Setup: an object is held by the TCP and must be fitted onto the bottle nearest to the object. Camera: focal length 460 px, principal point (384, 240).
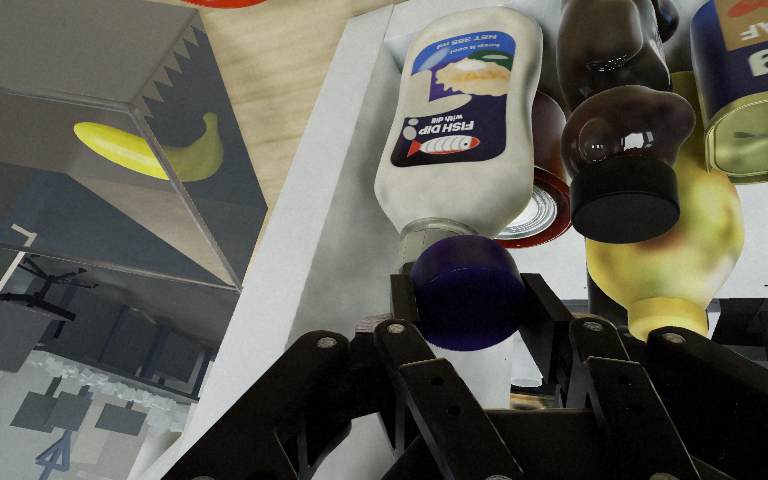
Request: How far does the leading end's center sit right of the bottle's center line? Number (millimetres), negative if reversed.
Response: 10

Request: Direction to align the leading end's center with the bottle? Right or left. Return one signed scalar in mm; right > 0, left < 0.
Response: -10

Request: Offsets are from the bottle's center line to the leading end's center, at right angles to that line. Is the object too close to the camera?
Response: Yes.

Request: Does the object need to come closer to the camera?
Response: No.

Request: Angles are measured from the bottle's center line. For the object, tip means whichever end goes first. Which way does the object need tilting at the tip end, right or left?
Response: Right

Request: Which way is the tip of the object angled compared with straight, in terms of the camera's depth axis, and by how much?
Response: Away from the camera, 24.3°

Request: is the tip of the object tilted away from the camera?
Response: yes

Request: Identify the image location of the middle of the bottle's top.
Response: (435, 278)

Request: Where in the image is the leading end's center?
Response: (461, 279)

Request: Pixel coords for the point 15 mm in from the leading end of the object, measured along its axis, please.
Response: (468, 307)

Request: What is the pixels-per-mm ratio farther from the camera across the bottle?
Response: 1.0

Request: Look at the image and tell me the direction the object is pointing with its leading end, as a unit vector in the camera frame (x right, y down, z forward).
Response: [-0.02, -0.58, 0.81]

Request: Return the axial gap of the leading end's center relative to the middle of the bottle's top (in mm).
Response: 12 mm

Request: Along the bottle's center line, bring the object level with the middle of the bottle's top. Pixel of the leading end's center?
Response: (465, 252)
